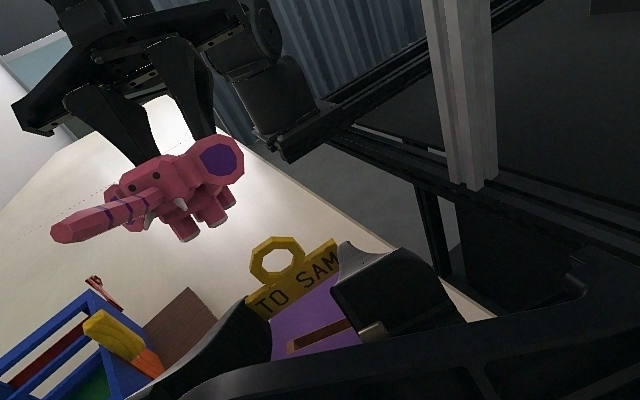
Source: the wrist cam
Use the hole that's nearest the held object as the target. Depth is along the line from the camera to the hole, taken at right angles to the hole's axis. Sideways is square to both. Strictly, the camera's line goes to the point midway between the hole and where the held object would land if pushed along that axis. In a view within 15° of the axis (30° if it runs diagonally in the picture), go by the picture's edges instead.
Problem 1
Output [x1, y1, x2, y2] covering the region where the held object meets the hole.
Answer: [220, 190, 420, 390]
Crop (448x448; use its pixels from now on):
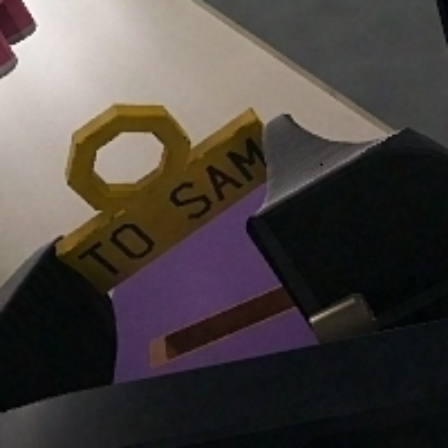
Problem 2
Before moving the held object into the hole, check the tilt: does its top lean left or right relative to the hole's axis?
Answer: left
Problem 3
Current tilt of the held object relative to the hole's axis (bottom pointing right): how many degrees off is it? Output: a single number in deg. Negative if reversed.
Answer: 7
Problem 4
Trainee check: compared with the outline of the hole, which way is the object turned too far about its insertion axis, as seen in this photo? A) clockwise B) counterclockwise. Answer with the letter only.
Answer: B
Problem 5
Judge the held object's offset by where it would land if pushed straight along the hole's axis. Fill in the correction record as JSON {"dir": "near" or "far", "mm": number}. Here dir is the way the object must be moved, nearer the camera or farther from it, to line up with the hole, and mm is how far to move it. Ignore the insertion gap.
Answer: {"dir": "near", "mm": 6.4}
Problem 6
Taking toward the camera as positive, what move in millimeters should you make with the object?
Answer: 6.4 mm
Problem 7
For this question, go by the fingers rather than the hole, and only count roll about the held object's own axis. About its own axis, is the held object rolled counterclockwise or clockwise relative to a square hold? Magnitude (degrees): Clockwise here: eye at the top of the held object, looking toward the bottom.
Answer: counterclockwise, 8 deg
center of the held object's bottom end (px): (194, 225)
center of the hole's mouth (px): (267, 305)
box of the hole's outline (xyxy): [164, 250, 376, 360]
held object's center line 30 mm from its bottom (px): (116, 145)
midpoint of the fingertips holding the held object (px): (188, 218)
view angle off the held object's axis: 44 deg
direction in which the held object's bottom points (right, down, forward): [0.47, 0.67, 0.57]
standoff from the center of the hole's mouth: 28.3 mm
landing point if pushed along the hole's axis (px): (242, 295)
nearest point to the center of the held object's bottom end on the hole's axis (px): (220, 233)
